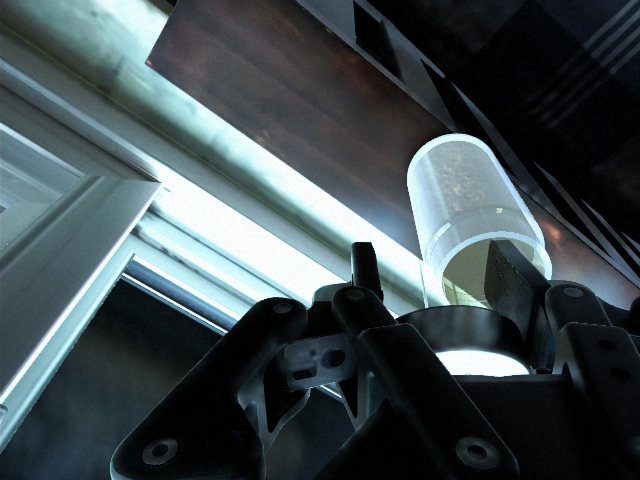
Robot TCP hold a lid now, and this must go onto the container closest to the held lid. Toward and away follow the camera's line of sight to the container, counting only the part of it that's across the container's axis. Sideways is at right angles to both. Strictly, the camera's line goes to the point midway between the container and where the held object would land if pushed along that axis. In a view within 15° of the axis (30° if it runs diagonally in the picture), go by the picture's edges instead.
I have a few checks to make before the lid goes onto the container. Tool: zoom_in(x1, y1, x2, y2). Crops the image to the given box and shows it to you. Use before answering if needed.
zoom_in(260, 80, 640, 460)
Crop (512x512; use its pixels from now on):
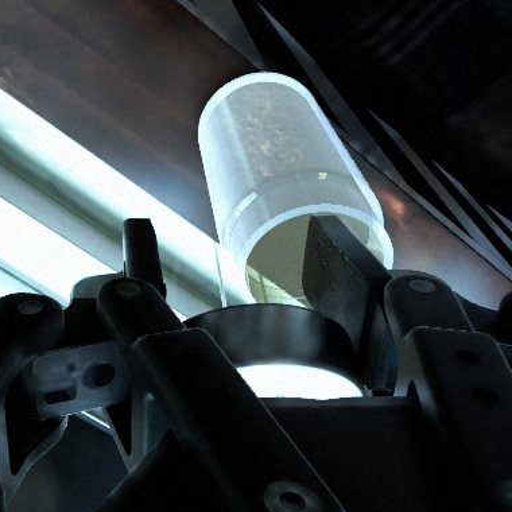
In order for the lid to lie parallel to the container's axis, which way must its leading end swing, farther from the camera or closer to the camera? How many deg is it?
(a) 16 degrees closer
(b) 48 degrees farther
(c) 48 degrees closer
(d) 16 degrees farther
d
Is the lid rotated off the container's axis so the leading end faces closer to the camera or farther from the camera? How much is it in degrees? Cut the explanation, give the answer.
16 degrees closer
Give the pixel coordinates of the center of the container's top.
(313, 268)
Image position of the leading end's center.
(247, 357)
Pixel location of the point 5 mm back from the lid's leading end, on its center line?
(251, 377)
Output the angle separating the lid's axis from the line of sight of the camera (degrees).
62
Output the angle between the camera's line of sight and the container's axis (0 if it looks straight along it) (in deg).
40
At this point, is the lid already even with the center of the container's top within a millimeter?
no
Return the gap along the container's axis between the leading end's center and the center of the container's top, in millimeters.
26.7
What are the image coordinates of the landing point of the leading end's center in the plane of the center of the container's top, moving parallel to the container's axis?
(230, 283)
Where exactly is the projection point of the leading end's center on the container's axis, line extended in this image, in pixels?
(343, 342)
